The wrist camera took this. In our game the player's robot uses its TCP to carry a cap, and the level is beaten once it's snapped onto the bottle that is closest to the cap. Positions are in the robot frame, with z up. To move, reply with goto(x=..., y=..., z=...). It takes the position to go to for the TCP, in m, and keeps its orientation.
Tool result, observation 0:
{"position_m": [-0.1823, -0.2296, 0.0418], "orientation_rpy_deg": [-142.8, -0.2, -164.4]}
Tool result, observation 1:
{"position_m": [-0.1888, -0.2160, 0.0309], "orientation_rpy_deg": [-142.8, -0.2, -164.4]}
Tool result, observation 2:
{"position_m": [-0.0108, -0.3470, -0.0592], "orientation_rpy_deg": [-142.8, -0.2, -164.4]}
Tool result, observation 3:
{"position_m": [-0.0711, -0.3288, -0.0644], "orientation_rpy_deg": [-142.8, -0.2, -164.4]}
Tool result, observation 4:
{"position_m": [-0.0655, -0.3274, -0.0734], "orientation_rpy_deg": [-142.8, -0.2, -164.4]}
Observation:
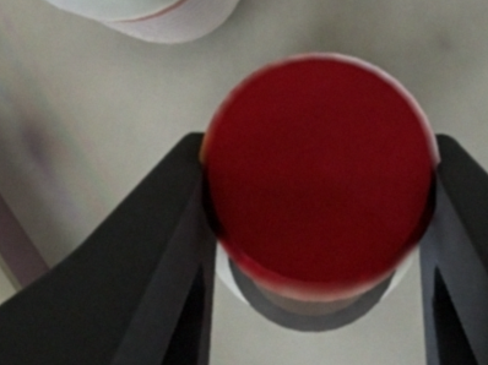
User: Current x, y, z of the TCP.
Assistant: [-0.0655, -0.3274, -0.0734]
